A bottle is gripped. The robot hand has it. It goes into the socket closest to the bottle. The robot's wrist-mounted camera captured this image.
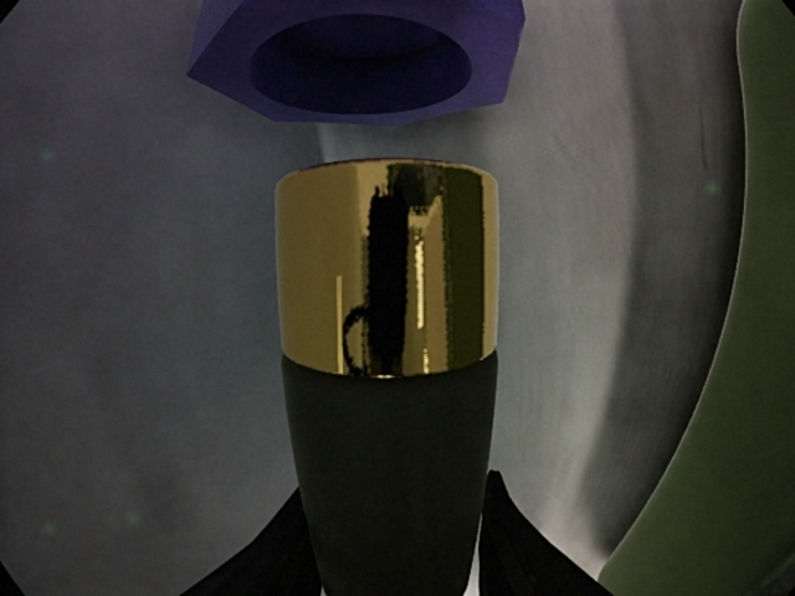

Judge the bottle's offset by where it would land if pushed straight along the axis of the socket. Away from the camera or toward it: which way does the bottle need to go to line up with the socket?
away

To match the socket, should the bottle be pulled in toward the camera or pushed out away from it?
Pushed out

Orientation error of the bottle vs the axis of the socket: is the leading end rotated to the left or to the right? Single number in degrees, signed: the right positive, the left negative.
-1

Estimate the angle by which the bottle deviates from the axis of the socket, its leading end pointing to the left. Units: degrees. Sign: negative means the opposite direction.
1

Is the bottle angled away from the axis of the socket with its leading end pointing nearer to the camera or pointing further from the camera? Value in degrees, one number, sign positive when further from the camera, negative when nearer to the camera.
1
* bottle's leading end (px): [386, 183]
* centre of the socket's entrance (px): [359, 77]
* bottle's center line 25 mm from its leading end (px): [388, 305]
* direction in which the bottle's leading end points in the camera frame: [-0.01, -0.99, -0.15]
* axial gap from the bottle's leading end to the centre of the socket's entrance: 25.7 mm
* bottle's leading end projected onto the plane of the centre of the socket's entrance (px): [386, 71]
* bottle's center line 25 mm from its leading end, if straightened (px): [387, 304]
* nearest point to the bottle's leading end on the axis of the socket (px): [357, 185]
